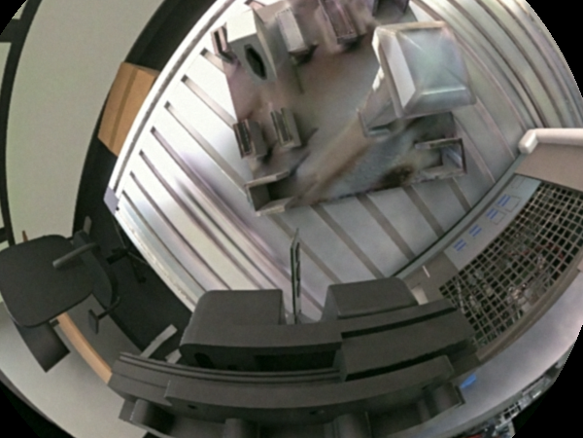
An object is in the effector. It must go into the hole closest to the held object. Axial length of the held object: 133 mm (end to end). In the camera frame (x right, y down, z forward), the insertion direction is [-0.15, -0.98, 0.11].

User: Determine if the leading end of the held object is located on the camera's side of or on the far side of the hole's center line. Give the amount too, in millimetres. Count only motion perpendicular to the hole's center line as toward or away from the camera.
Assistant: far side, 8 mm
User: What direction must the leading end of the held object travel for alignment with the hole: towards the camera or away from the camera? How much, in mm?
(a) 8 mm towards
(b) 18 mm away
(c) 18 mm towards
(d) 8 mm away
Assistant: a
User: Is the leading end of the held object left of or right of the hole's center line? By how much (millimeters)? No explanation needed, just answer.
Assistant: right, 6 mm
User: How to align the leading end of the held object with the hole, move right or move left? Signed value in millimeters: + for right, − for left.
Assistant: -6
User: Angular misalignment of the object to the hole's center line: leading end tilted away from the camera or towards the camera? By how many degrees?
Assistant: towards, 22.6 deg
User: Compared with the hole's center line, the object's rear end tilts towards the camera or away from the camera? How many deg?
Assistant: away, 22.6 deg
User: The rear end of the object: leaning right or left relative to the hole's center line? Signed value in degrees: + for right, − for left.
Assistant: -5.4
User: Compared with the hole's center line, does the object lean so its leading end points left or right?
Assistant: right
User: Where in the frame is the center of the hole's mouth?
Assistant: (256, 63)
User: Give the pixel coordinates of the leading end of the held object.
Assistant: (295, 237)
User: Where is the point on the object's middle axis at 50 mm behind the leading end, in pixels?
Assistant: (297, 299)
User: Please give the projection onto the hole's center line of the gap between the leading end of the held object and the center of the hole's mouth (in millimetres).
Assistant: 131 mm
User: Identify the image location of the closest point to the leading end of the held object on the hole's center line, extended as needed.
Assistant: (285, 238)
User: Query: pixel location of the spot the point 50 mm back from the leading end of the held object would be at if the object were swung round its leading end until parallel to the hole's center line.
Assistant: (306, 312)
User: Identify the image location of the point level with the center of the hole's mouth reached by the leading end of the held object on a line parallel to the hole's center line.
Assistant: (265, 68)
